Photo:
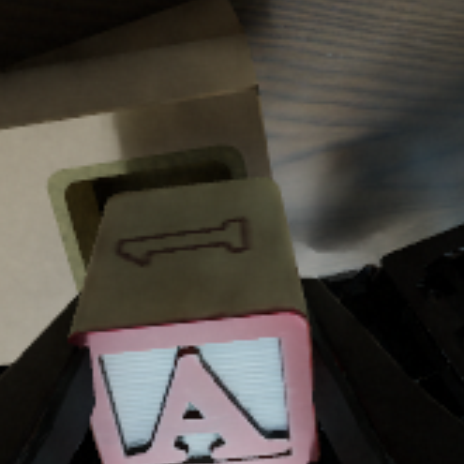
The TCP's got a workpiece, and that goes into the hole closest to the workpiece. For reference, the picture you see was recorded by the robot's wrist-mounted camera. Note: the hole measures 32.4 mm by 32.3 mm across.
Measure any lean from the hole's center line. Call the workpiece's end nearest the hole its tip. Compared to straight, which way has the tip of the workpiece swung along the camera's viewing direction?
Toward the camera
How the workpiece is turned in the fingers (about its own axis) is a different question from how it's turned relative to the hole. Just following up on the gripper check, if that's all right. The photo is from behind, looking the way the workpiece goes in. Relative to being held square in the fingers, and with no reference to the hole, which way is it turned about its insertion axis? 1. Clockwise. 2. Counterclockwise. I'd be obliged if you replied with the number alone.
2
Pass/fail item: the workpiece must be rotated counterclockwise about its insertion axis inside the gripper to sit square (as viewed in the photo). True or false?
False
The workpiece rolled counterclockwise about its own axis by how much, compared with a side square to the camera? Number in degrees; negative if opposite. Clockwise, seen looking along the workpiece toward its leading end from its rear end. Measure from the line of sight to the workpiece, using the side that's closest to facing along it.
8
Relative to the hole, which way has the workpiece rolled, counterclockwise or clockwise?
clockwise
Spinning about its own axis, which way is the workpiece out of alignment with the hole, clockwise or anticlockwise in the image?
It's out clockwise.
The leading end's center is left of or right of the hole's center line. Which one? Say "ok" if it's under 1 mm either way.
right
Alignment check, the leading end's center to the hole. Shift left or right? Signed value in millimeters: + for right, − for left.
-7.8
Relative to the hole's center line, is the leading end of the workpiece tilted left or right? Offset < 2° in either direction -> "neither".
neither
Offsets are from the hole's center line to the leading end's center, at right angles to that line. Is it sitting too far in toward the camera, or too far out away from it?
Too far in toward the camera
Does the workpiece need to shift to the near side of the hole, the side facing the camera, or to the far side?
far
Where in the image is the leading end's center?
(201, 255)
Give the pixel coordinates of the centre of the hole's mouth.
(160, 243)
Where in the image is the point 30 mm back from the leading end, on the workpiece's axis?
(200, 406)
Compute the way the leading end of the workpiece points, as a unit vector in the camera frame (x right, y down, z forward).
[-0.01, -0.40, 0.92]
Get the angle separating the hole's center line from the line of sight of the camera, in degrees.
34°
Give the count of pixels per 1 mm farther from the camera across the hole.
4.3
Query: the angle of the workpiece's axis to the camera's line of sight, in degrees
39°
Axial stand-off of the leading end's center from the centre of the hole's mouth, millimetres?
9.8 mm
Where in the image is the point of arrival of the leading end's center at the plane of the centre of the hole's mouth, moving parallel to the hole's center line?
(202, 225)
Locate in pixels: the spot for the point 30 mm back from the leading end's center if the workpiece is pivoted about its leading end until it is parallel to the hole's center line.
(197, 393)
